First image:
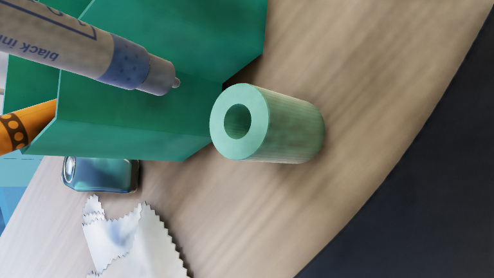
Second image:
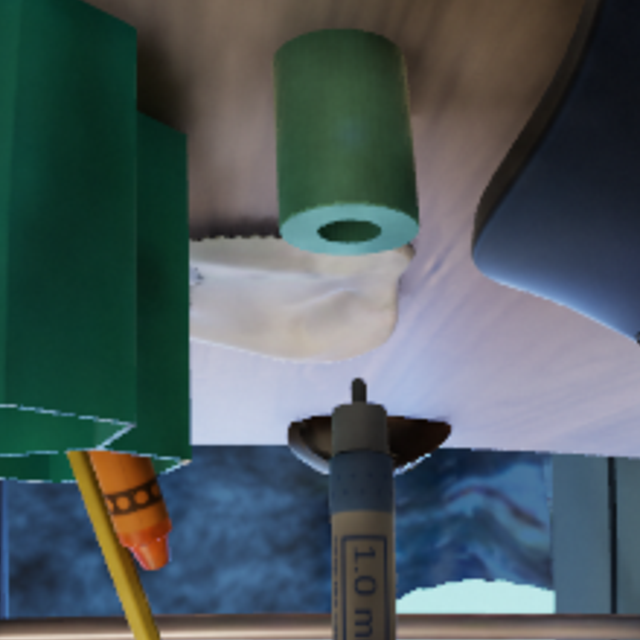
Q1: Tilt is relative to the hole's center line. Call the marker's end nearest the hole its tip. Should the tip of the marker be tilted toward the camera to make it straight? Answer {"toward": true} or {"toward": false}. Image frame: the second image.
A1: {"toward": true}

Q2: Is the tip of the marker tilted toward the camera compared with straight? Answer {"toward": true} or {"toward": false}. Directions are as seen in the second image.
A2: {"toward": false}

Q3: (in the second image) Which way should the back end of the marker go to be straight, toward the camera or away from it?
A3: Away from the camera, by 5°.

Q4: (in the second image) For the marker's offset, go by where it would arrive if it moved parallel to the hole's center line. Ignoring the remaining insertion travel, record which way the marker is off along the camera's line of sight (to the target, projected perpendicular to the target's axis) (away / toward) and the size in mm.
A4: Toward, 8.9 mm

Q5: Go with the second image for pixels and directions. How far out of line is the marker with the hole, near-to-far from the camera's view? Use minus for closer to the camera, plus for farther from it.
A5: -8.9 mm

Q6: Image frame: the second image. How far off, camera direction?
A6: 8.9 mm too close to the camera.
